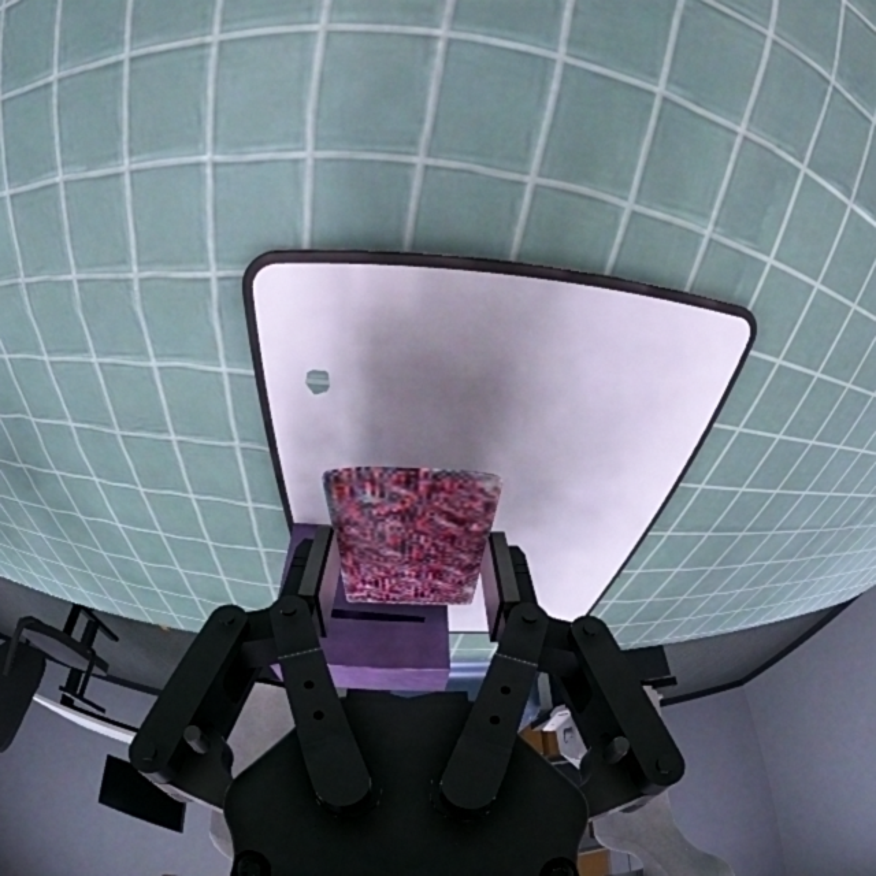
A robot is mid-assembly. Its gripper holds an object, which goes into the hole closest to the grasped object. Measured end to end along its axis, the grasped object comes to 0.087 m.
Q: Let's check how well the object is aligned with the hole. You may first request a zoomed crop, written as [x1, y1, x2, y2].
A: [180, 310, 560, 690]
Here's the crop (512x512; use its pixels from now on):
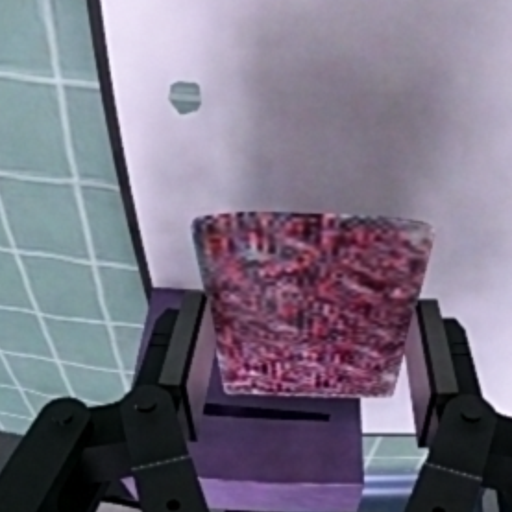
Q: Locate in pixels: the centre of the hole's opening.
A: x=247, y=411
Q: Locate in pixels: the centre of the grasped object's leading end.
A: x=308, y=395
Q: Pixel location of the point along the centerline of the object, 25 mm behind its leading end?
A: x=309, y=358
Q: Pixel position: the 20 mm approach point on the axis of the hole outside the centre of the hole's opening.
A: x=243, y=386
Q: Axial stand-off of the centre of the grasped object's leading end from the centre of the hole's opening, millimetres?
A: 19.2 mm
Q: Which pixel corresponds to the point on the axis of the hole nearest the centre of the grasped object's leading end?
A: x=244, y=387
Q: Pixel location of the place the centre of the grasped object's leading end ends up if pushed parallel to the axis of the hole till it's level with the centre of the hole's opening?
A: x=307, y=419
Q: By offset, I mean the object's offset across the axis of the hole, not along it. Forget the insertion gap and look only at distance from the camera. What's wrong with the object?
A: Too close to the camera.
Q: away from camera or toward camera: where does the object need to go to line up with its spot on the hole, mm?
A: away from camera, 4.1 mm
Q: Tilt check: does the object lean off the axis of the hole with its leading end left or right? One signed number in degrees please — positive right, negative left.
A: 0.7
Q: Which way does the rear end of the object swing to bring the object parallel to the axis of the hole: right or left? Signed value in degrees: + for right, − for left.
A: 0.7
